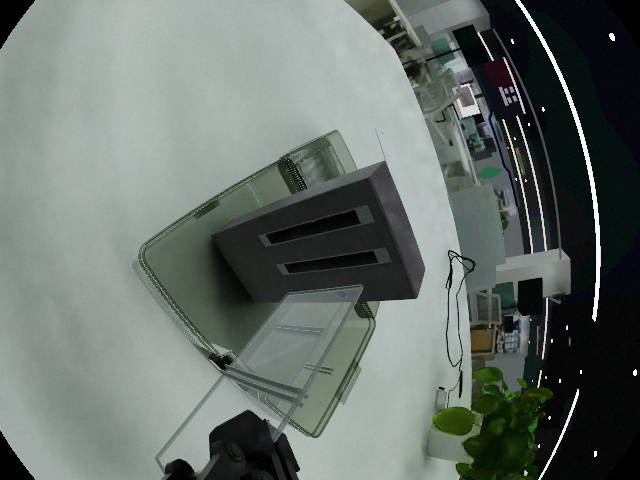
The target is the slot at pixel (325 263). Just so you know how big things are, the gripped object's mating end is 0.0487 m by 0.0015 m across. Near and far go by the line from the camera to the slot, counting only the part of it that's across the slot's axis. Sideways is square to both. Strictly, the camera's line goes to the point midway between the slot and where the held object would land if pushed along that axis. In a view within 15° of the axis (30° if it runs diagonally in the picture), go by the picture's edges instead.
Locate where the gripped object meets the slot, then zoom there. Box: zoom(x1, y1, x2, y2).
zoom(120, 120, 480, 480)
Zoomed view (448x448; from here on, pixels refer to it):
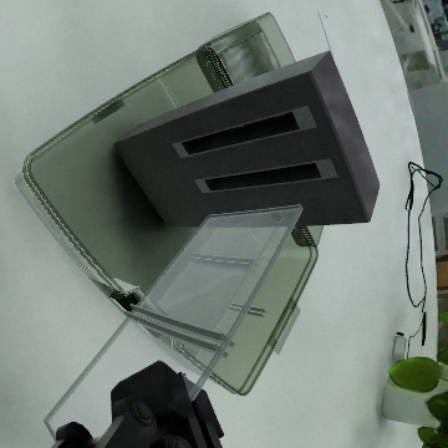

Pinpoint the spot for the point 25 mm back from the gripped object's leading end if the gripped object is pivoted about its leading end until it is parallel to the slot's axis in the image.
[216, 259]

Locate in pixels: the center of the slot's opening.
[255, 179]

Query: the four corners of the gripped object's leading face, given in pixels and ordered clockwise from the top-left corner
[208, 215], [302, 204], [304, 207], [210, 217]

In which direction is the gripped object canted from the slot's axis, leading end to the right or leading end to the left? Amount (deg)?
1.1° left

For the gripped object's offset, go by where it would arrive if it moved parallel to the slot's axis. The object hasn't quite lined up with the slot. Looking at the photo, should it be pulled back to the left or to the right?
It should be pulled back to the left.

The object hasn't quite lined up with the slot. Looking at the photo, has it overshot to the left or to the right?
It has overshot to the right.

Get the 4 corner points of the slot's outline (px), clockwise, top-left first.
[203, 179], [315, 162], [321, 177], [210, 190]

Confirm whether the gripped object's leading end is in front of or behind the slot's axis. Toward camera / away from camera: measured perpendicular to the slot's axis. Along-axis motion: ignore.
Behind

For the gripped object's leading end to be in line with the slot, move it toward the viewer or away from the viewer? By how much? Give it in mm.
11.6 mm toward

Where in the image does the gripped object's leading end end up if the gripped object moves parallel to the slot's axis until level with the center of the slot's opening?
[256, 203]

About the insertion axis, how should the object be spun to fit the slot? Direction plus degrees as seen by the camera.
CW 2.9°

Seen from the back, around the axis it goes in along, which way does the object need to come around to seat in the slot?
Clockwise

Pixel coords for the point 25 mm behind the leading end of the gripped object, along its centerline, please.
[217, 259]

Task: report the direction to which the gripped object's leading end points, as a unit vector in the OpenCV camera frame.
[0.45, -0.54, 0.71]

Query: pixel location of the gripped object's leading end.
[250, 212]

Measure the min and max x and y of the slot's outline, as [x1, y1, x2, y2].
[203, 162, 321, 190]

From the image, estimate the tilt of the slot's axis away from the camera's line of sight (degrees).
48.3

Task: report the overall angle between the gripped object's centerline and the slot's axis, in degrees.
1.1
